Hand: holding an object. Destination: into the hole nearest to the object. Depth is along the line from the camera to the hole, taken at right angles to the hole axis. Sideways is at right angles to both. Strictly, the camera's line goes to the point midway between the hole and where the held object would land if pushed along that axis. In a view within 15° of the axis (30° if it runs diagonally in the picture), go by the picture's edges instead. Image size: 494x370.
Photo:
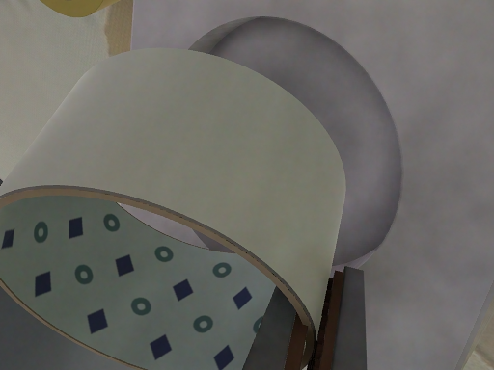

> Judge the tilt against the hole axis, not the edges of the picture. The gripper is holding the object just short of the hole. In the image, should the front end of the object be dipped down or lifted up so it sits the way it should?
down
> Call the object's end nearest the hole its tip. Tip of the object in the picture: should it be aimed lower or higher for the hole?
lower
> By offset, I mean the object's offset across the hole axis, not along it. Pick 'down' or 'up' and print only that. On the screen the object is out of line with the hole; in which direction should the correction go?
down
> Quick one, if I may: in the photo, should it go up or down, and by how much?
Down, 5.9 mm
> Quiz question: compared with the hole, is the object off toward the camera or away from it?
Away from it
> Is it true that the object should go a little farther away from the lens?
No
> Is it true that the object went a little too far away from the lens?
Yes
